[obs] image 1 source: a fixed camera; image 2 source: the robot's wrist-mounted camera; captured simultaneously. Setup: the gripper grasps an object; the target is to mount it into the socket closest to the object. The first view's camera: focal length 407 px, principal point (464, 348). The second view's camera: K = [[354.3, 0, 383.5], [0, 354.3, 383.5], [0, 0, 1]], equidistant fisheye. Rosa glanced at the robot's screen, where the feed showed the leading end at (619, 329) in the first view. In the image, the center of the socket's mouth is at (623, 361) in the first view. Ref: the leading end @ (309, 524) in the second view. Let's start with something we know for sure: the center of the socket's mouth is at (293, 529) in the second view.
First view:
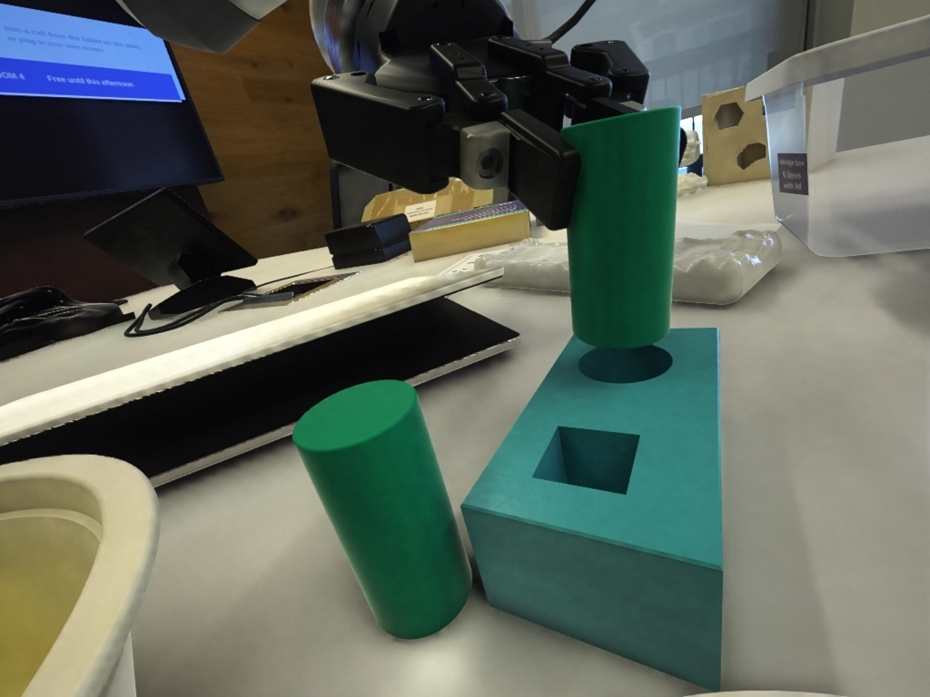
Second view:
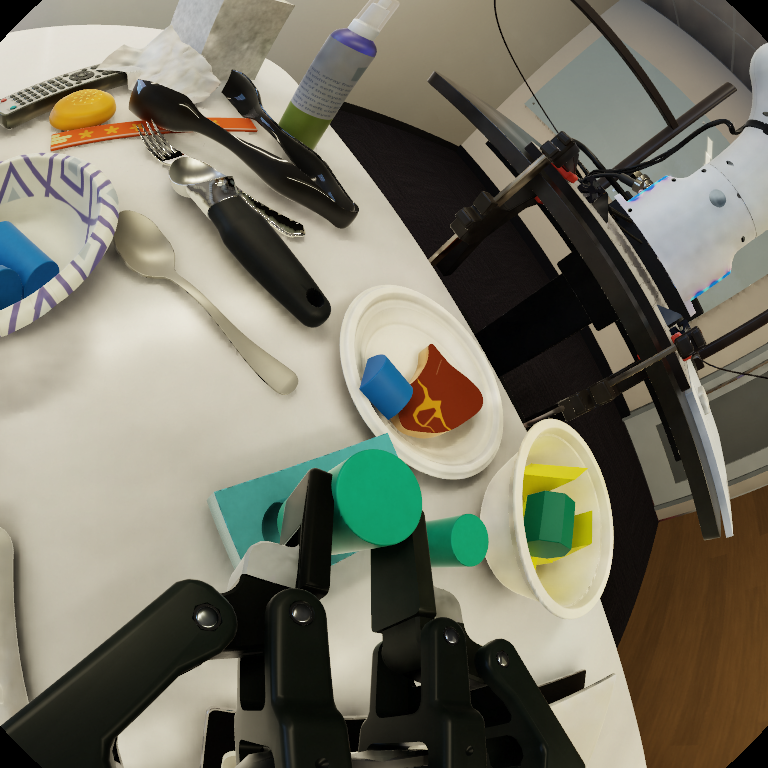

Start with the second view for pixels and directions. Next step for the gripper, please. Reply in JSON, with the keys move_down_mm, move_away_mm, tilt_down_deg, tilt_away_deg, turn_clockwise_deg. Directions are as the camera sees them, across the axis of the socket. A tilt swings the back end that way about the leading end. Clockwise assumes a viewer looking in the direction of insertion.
{"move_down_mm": 1.1, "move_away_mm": -3.0, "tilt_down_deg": 4, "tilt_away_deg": 0, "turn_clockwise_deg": 0}
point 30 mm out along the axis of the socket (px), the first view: (615, 273)
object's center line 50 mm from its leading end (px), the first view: (618, 153)
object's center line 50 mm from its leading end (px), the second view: (368, 501)
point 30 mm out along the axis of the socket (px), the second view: (319, 525)
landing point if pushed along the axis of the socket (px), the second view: (299, 525)
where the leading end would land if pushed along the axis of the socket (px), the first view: (622, 365)

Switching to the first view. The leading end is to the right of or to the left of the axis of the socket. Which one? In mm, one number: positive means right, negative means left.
0

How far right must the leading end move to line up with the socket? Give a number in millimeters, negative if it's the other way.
0

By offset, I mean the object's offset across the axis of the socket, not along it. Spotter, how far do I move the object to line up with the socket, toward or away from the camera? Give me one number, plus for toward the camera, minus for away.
-3 mm

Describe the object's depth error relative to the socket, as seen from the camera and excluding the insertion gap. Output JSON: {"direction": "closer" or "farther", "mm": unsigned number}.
{"direction": "closer", "mm": 3}
